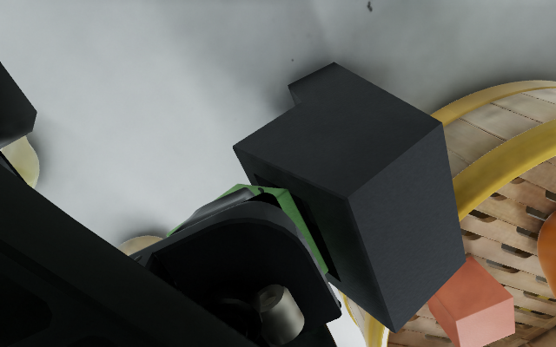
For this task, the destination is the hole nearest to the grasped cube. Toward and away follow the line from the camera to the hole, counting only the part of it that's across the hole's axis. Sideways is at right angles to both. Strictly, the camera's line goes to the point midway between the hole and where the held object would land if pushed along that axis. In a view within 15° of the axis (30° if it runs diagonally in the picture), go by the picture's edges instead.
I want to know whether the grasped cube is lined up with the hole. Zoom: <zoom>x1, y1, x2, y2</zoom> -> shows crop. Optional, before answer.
<zoom>200, 100, 410, 310</zoom>
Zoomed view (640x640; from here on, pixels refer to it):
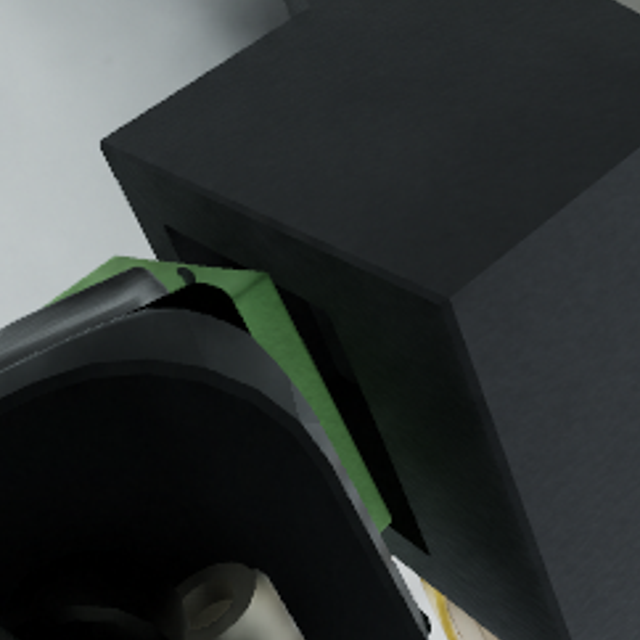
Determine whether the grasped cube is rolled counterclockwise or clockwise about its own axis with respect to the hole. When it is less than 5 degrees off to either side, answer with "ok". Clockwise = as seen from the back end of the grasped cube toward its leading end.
Counterclockwise
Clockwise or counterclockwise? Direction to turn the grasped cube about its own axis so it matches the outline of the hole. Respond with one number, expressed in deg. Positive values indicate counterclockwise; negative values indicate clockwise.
-10
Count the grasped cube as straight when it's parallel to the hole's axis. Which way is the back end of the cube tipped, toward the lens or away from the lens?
Toward the lens
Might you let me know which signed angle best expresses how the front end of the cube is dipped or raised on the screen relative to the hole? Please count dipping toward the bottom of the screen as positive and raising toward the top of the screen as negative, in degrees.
-3°
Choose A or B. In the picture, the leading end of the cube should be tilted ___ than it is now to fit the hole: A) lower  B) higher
A
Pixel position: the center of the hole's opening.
(291, 383)
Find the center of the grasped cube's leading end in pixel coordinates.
(249, 378)
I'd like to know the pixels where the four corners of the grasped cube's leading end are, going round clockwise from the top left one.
(115, 251), (270, 267), (400, 521), (233, 459)
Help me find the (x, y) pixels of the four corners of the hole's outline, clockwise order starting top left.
(159, 221), (328, 312), (435, 561), (265, 433)
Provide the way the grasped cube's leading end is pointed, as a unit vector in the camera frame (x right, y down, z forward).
[0.70, -0.54, 0.46]
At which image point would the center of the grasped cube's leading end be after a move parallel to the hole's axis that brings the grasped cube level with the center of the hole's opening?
(272, 360)
